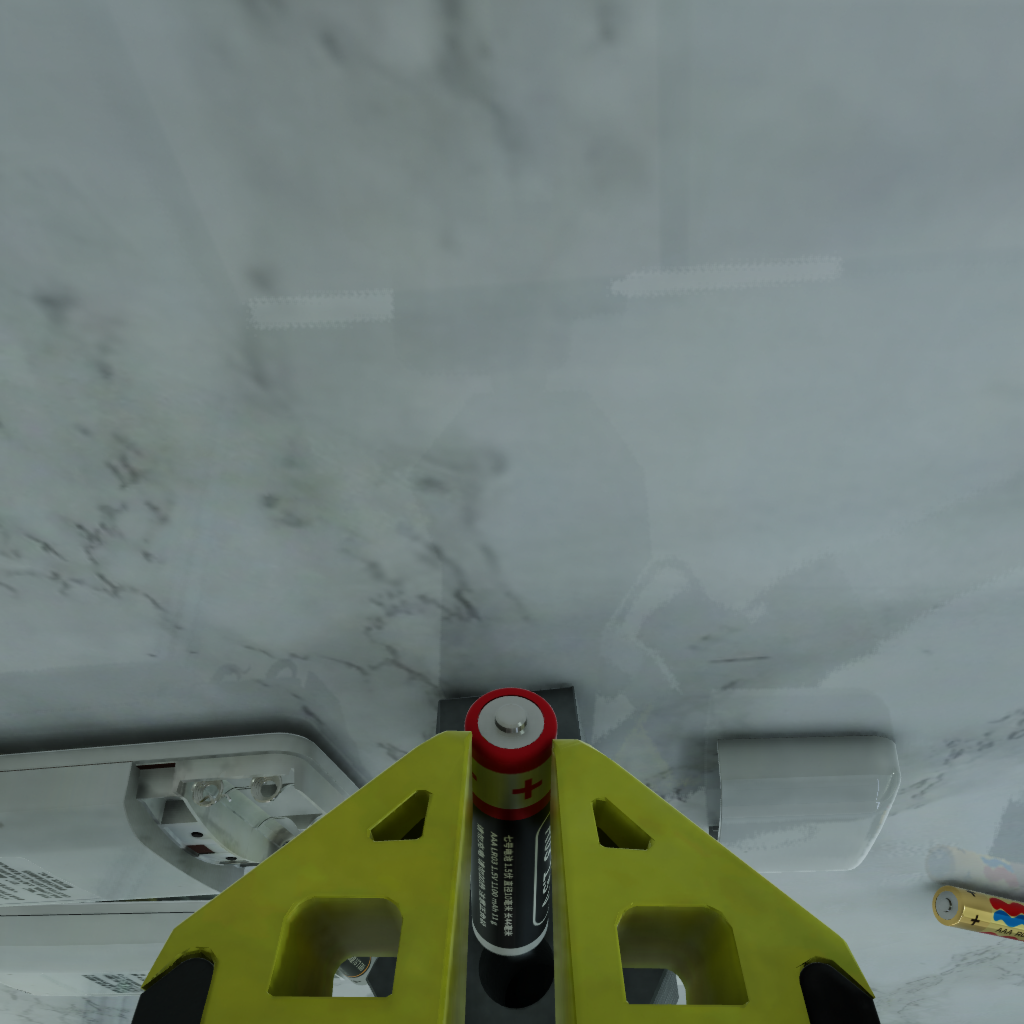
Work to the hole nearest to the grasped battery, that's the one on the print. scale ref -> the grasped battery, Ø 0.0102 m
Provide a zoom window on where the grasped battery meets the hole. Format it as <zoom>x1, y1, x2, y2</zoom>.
<zoom>360, 684, 700, 1024</zoom>
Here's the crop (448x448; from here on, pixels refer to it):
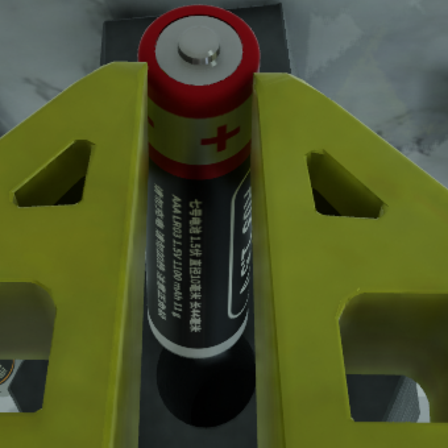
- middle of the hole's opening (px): [206, 372]
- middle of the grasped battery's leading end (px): [197, 315]
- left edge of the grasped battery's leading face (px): [147, 313]
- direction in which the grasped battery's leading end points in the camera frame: [0.00, 0.75, 0.66]
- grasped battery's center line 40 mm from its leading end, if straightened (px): [123, 191]
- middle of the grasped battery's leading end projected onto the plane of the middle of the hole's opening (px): [232, 374]
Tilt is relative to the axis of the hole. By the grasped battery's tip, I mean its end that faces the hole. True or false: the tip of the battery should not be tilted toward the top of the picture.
False
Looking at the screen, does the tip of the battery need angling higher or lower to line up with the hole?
Higher
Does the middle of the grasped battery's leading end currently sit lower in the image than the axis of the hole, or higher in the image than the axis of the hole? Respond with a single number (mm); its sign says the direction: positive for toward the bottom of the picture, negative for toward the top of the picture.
0.2
